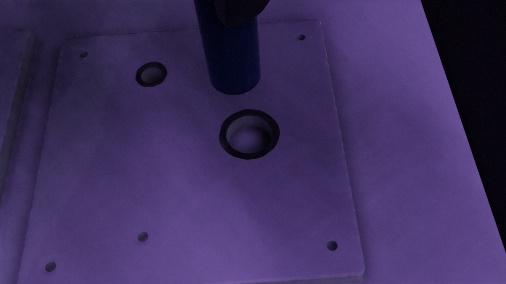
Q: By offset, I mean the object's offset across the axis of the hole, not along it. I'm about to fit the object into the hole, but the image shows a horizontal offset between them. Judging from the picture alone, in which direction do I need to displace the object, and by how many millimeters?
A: Right, 2.6 mm.
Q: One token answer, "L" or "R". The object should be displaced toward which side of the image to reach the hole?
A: R
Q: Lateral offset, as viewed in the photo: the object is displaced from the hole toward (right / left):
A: Left
